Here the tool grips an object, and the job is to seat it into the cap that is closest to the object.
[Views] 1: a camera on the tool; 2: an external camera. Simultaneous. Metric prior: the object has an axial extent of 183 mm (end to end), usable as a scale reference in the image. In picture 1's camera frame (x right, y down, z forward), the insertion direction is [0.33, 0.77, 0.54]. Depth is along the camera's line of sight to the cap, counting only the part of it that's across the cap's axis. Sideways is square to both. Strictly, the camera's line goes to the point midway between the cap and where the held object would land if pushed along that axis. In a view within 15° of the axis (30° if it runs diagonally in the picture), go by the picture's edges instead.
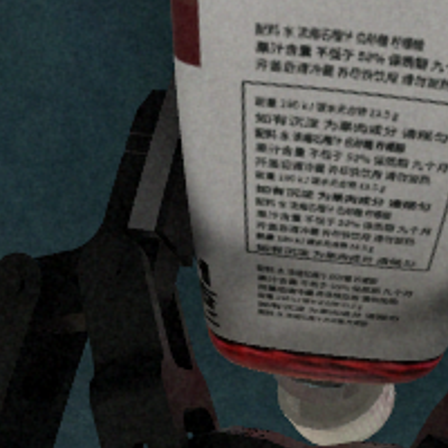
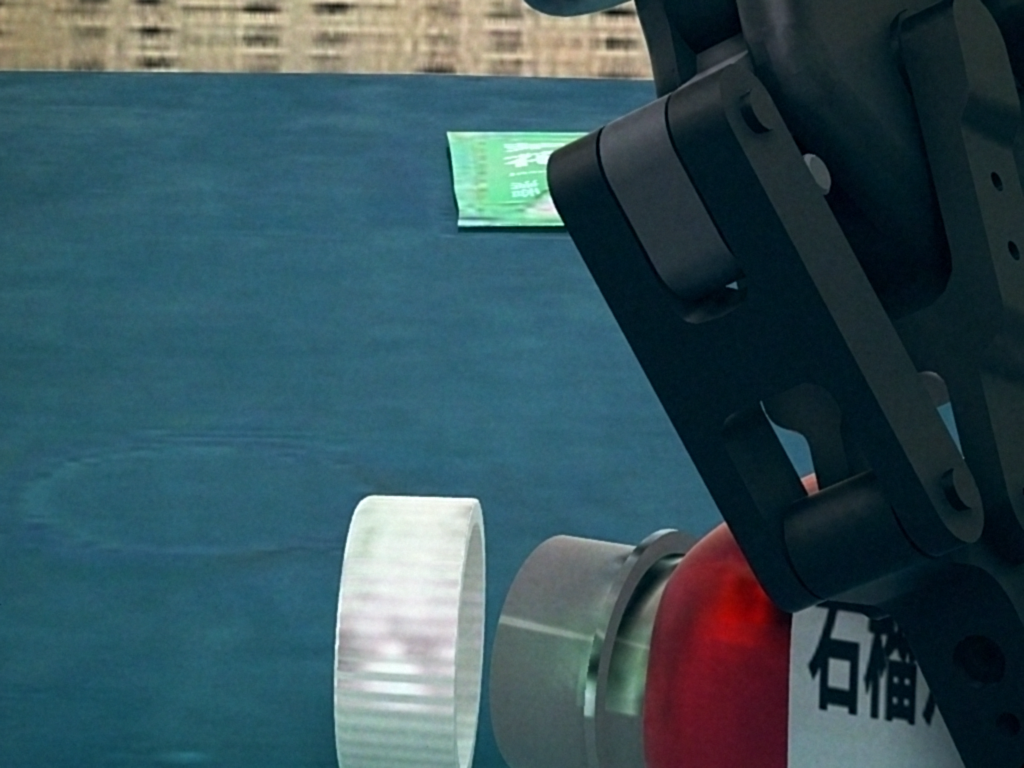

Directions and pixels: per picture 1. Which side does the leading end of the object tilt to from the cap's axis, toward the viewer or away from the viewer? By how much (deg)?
13 degrees away
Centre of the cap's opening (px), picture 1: (330, 379)
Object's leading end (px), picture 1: (320, 361)
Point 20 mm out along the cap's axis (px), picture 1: (311, 346)
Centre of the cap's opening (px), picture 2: (470, 647)
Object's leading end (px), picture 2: (547, 655)
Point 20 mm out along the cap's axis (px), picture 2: (617, 654)
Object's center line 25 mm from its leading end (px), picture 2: (714, 684)
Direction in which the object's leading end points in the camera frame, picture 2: [-0.88, -0.12, 0.46]
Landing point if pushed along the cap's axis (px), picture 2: (470, 651)
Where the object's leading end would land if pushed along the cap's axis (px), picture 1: (330, 377)
